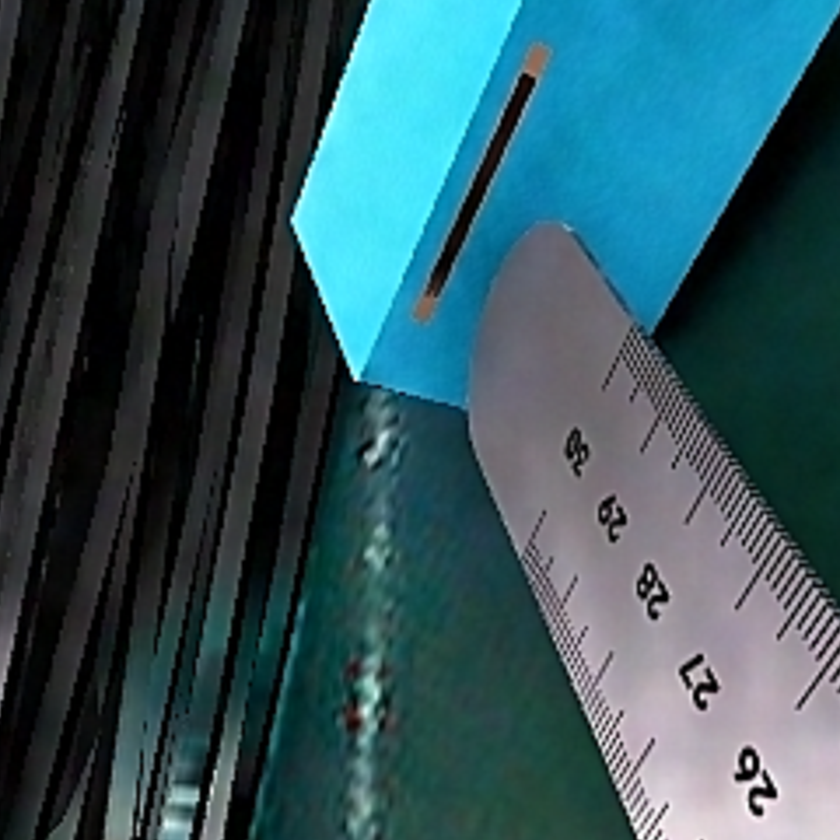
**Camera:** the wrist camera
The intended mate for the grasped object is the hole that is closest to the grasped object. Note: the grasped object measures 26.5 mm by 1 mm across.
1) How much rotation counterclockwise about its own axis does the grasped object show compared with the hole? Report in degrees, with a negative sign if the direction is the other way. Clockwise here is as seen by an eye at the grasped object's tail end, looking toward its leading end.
3

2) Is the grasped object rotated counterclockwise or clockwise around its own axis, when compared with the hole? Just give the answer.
Counterclockwise

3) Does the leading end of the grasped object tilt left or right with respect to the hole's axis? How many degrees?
1 degree right

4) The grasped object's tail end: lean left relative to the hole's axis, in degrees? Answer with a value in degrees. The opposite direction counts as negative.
1

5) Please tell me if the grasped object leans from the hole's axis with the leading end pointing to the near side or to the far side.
Far side

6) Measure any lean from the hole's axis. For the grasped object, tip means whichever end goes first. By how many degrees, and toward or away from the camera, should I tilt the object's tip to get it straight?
5 degrees, toward the camera.

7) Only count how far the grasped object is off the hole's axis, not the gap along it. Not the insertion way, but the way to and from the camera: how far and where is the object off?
6 mm too far from the camera
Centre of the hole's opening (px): (476, 192)
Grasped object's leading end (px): (492, 292)
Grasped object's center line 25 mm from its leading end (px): (557, 412)
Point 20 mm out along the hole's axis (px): (534, 287)
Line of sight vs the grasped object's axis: 29 degrees
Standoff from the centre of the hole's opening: 8 mm
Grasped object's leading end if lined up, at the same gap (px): (499, 229)
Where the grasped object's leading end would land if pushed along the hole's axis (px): (471, 255)
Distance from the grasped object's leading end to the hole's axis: 7 mm
